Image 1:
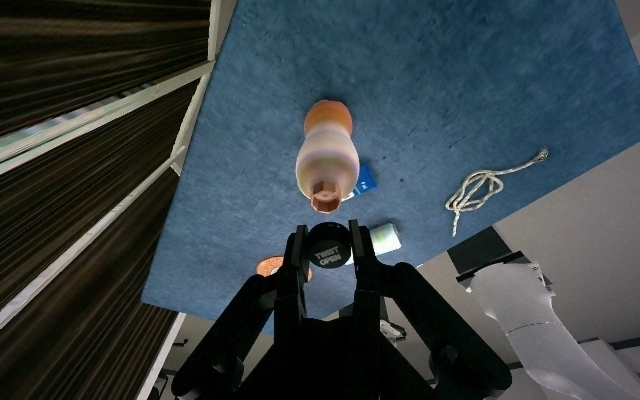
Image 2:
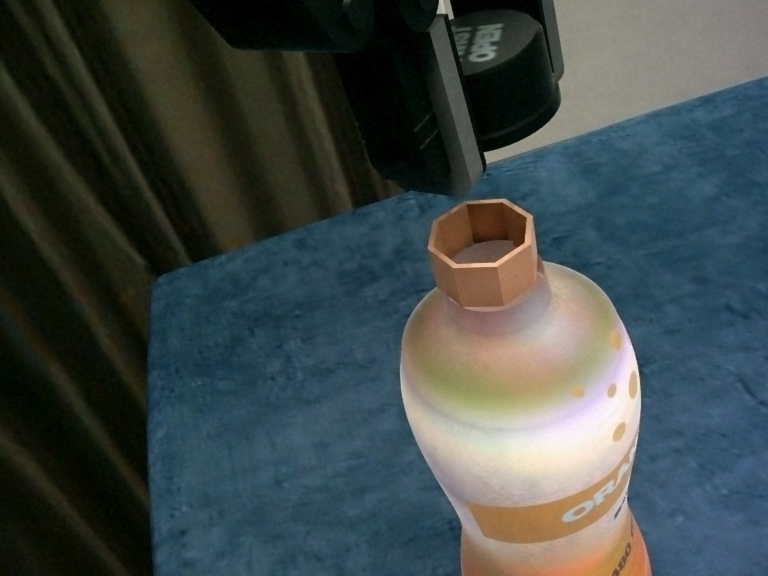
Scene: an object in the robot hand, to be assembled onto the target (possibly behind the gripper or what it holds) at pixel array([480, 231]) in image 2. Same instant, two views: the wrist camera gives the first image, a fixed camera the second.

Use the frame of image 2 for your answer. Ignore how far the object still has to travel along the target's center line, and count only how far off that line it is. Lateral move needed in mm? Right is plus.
-6.0 mm
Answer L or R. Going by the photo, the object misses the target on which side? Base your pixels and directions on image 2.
R
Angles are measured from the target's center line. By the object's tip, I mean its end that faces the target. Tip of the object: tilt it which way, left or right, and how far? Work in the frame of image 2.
5° to the left
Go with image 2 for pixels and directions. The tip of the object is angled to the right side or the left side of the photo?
It is angled to the right side.
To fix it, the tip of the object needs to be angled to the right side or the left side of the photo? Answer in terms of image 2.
It needs to be angled to the left side.
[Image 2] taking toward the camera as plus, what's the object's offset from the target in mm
+1.9 mm
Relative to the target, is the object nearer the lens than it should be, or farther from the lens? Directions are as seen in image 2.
Nearer
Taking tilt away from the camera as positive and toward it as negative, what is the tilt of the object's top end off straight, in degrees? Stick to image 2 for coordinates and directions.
+4°
